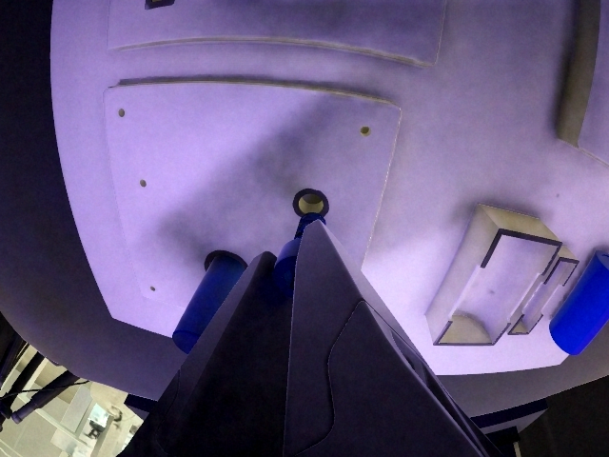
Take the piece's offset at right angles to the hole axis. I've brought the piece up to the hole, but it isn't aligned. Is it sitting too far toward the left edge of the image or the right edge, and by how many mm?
The right edge, 1.6 mm
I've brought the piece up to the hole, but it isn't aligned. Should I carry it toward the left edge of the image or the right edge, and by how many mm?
The left edge, 1.6 mm
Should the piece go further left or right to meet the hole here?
left
